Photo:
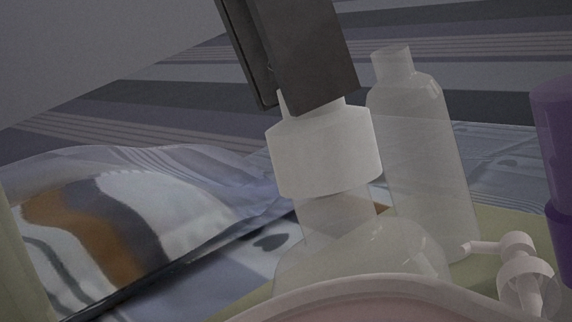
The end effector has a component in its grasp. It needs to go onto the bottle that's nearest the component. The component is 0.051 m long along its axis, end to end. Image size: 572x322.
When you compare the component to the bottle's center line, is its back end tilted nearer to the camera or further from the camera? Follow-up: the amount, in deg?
further, 7 degrees

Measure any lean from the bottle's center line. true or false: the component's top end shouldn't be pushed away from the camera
true

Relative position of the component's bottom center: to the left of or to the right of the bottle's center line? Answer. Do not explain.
right

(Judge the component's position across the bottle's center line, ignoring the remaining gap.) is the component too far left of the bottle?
no

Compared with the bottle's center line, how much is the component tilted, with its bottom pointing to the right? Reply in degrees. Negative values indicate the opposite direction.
-7

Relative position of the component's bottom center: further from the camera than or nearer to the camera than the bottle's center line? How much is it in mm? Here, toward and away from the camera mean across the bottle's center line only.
nearer, 5.9 mm
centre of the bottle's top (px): [342, 232]
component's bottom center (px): [330, 183]
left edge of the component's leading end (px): [279, 193]
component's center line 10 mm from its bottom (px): [323, 142]
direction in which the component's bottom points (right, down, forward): [0.20, 0.96, 0.18]

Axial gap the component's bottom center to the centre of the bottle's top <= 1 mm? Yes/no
no
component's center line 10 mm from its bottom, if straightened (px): [318, 145]
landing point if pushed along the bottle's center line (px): [349, 240]
